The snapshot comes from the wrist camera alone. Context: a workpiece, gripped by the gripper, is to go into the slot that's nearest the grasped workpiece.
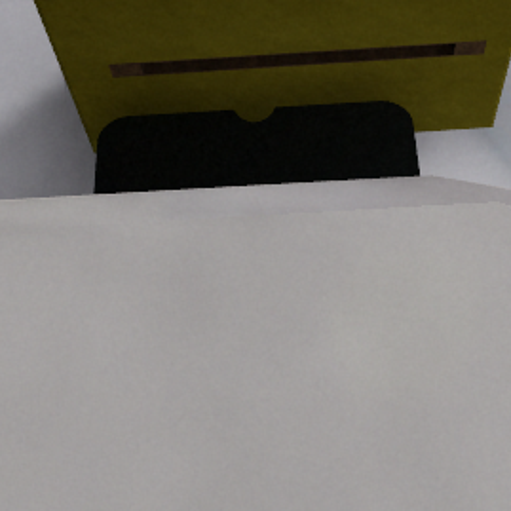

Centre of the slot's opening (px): (298, 59)
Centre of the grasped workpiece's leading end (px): (254, 110)
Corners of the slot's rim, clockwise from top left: (140, 63), (455, 43), (453, 54), (143, 74)
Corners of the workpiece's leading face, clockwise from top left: (111, 117), (397, 99), (396, 104), (113, 121)
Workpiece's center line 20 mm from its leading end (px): (257, 179)
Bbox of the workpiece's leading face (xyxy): [111, 99, 397, 121]
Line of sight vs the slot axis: 44°
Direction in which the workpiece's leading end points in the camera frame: [-0.06, -0.91, 0.41]
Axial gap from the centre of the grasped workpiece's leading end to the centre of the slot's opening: 12.6 mm
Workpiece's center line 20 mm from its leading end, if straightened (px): (258, 180)
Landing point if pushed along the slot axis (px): (252, 69)
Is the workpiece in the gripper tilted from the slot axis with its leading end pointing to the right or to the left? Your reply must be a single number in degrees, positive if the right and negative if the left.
1
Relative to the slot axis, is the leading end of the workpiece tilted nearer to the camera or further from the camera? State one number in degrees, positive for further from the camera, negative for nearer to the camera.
1
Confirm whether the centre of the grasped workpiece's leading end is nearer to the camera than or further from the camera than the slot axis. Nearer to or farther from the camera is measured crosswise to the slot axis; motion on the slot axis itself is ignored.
Further
